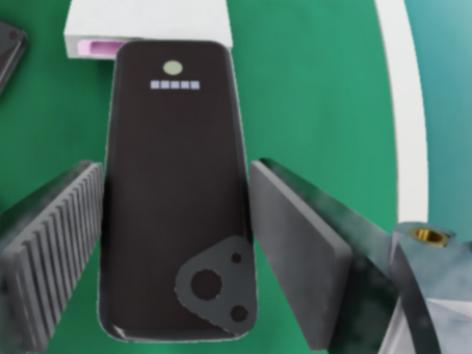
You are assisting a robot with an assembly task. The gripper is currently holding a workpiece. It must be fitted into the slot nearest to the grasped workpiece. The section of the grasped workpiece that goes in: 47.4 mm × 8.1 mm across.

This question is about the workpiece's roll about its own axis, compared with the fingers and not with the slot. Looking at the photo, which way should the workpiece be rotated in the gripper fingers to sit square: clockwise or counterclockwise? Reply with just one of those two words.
counterclockwise
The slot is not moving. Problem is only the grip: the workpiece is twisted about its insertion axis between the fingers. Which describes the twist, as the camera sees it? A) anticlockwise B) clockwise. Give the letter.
B
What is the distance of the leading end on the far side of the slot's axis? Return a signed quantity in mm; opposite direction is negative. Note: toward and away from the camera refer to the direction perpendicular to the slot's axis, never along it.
-7
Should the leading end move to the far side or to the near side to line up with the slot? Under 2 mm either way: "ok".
Far side
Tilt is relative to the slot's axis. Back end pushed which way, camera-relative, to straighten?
Away from the camera.
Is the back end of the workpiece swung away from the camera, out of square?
No
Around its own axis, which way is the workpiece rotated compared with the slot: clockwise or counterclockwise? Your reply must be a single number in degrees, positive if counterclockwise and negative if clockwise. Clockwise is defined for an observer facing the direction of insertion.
7
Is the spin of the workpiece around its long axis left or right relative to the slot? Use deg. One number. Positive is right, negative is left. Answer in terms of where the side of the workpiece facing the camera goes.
-7
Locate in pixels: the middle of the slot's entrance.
(143, 50)
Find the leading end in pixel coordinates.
(173, 43)
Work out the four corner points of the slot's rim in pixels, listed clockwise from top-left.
(87, 40), (199, 48), (194, 61), (89, 54)
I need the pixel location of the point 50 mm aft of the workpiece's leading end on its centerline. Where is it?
(175, 144)
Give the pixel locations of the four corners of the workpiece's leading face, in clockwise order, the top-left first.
(126, 37), (220, 38), (218, 50), (127, 49)
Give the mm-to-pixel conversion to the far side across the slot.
1.4
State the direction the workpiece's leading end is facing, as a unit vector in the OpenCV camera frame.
[-0.01, -0.92, 0.40]
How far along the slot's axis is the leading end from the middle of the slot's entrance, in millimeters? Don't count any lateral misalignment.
2 mm
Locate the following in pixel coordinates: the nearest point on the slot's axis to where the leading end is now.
(143, 53)
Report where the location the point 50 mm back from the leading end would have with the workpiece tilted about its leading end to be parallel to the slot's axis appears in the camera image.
(175, 150)
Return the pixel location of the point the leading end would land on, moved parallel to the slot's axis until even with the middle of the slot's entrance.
(173, 39)
